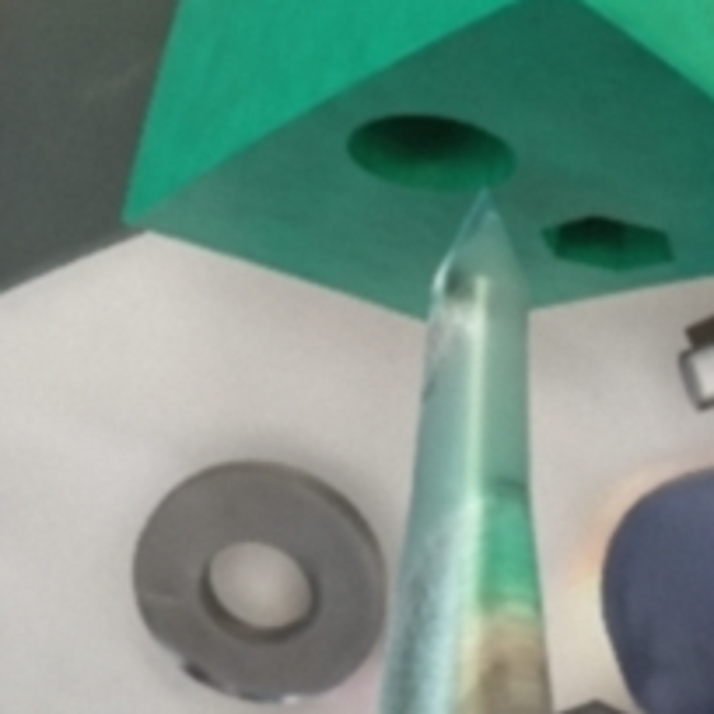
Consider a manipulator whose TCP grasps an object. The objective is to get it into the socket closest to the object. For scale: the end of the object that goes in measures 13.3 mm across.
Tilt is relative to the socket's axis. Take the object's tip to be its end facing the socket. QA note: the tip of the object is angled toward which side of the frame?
Left
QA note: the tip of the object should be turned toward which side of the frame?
Right
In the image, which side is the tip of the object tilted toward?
Left
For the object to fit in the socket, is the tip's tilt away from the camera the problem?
No
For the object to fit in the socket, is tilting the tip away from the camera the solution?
Yes
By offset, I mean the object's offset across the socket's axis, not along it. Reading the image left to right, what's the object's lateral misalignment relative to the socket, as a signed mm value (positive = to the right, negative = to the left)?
+5 mm
